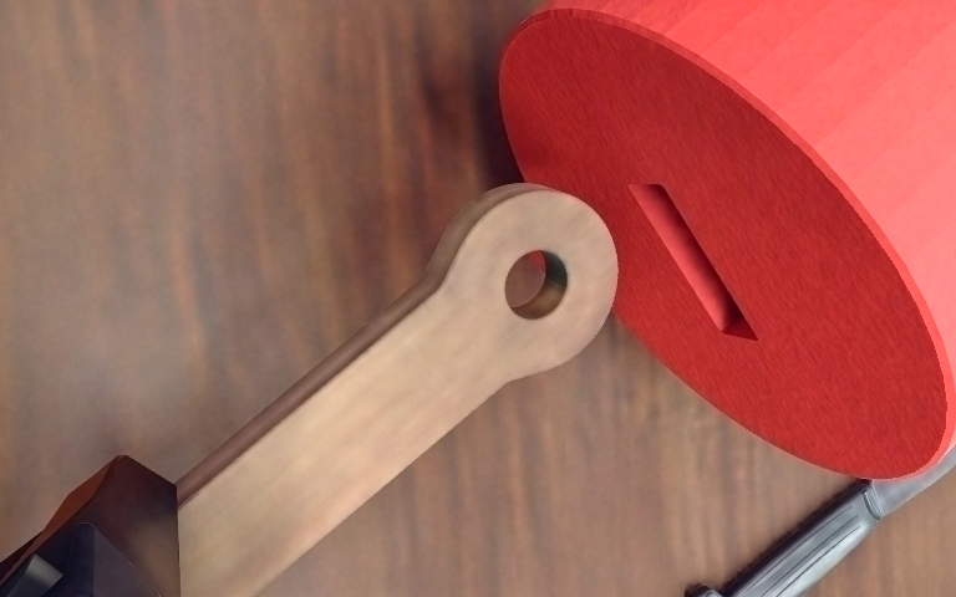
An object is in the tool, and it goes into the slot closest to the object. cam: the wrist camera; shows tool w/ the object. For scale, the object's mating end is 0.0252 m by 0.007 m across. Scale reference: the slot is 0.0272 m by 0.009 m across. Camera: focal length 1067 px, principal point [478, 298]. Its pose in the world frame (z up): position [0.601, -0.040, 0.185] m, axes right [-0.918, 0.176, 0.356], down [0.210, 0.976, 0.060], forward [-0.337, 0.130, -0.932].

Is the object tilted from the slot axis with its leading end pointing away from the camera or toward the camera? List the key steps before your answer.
If it were straight, the object would be seen about 69° from end-on
It's seen about 72° from end-on
Its back end leans 72 - 69 = 3° away from the camera, so its leading end points toward the camera
So: Toward
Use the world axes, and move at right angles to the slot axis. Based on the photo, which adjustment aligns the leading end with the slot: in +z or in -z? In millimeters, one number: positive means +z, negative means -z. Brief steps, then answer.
Move down in the image ≈ 13.3 mm, along [-0.43, 0.84, 0.34]
Move away from the camera ≈ 0.2 mm, along [-0.15, 0.30, -0.94]
z: 13.3 × 0.34 + 0.2 × -0.94 = 4.3 mm
So: 4.3
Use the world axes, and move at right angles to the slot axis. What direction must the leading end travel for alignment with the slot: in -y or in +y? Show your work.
Move down in the image ≈ 13.3 mm, along [-0.43, 0.84, 0.34]
Move away from the camera ≈ 0.2 mm, along [-0.15, 0.30, -0.94]
y: 13.3 × 0.84 + 0.2 × 0.3 = 11.2 mm
So: +y
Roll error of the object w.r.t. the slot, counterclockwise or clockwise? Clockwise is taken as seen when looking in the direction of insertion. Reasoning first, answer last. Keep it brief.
Across its leading end, its midline runs from [574, 187] to [614, 253]
Matched to the slot, that would run from [571, 186] to [617, 254]
So it's rolled about 8° clockwise
So: Clockwise
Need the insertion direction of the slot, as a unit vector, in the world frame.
[-0.89, -0.45, 0.00]
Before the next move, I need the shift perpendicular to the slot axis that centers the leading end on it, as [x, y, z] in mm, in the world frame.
[-5.7, 11.2, 4.3]
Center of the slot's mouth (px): [693, 263]
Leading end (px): [594, 221]
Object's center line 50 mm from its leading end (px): [309, 460]
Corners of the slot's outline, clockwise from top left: [626, 184], [661, 184], [759, 341], [721, 333]
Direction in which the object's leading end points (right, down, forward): [0.76, -0.63, 0.18]
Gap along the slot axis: 6.8 mm
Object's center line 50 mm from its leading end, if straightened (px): [312, 463]
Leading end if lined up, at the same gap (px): [659, 293]
